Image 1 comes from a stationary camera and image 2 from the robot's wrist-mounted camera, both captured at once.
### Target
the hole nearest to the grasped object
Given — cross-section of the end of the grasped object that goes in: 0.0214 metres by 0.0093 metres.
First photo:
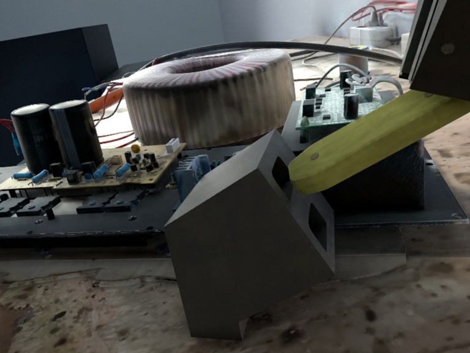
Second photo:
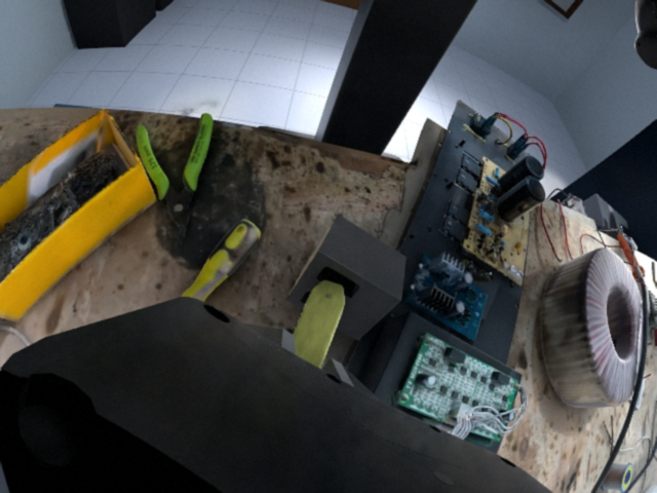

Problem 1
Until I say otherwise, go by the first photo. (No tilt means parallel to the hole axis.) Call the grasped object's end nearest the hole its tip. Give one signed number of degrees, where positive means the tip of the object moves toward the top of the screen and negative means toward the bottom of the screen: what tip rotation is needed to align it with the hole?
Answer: -3
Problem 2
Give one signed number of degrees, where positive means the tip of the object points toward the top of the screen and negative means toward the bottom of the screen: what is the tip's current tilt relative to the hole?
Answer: 3
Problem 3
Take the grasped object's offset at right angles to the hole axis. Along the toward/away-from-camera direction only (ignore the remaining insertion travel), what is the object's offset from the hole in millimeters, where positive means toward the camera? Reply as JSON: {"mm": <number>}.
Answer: {"mm": 1.2}
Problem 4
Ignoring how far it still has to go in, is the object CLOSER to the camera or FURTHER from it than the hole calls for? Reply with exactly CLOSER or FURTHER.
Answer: CLOSER
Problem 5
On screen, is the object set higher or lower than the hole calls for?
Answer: lower
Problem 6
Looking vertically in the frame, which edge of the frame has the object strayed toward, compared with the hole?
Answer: The bottom edge
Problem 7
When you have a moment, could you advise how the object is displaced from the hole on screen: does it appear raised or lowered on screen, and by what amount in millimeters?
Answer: Lowered, 3.1 mm
